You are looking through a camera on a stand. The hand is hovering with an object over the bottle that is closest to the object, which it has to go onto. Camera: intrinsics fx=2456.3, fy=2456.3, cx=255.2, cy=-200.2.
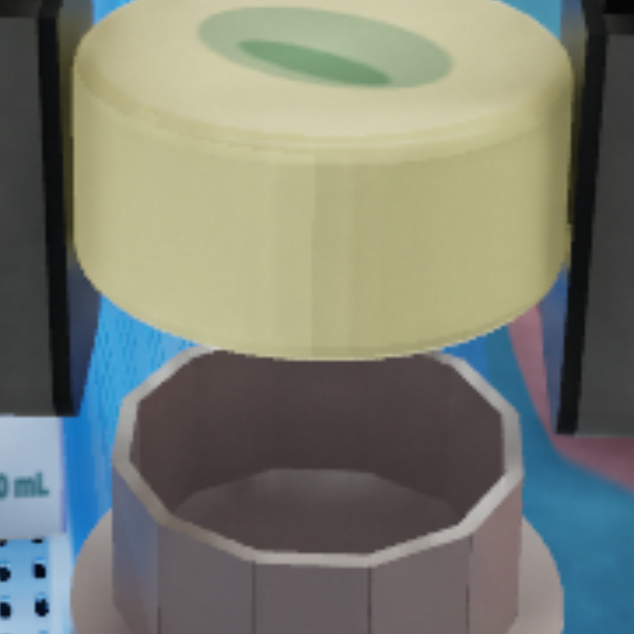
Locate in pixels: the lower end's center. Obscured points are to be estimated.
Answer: (319, 251)
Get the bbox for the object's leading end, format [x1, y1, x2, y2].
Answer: [76, 154, 563, 368]
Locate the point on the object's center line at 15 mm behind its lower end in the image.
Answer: (322, 80)
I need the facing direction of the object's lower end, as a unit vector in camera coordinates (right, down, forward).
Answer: [-0.01, 0.97, 0.26]
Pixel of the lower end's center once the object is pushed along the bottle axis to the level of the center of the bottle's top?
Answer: (316, 407)
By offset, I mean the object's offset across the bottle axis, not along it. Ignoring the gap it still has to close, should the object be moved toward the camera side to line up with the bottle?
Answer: Yes
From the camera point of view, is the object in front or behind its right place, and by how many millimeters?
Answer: Behind, 4 mm
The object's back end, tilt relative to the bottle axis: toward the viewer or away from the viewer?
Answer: away
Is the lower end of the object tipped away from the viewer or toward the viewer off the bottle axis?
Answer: toward
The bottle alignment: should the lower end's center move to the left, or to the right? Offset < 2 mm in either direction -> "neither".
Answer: neither
